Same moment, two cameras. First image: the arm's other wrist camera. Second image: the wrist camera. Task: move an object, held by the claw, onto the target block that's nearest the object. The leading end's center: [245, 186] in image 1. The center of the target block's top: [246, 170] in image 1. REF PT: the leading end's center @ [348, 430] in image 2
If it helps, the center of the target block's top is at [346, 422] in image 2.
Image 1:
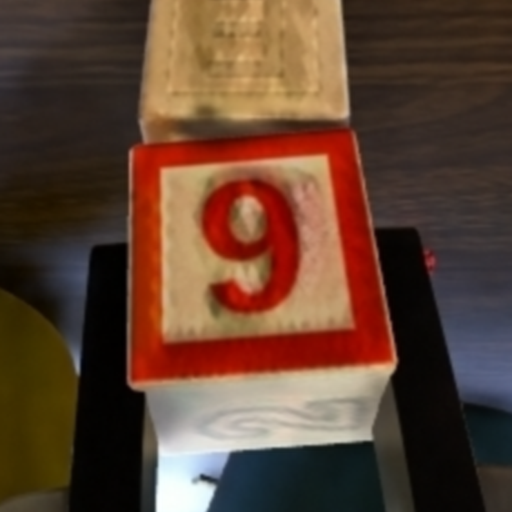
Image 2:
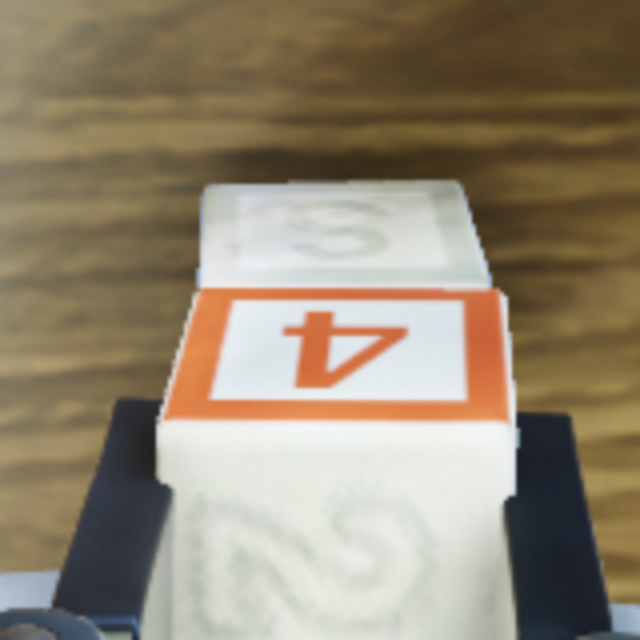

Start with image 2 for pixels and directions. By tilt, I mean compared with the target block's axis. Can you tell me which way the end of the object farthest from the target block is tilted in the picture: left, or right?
Left
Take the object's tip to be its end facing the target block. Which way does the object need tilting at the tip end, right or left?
Left
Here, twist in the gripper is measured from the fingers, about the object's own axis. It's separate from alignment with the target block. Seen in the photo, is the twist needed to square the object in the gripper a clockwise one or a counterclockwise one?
It's a clockwise twist.
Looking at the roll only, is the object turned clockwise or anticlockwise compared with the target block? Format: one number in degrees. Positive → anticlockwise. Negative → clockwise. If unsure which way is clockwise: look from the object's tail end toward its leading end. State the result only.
0
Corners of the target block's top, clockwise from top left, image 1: [133, 118], [351, 118], [343, 215], [157, 213]
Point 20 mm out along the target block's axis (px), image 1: [243, 314]
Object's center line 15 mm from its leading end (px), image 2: [343, 503]
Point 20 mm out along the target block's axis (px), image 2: [358, 519]
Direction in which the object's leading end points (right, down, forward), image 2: [0.04, -0.24, 0.97]
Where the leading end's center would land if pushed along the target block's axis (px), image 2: [347, 419]
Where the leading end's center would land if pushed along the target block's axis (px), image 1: [245, 171]
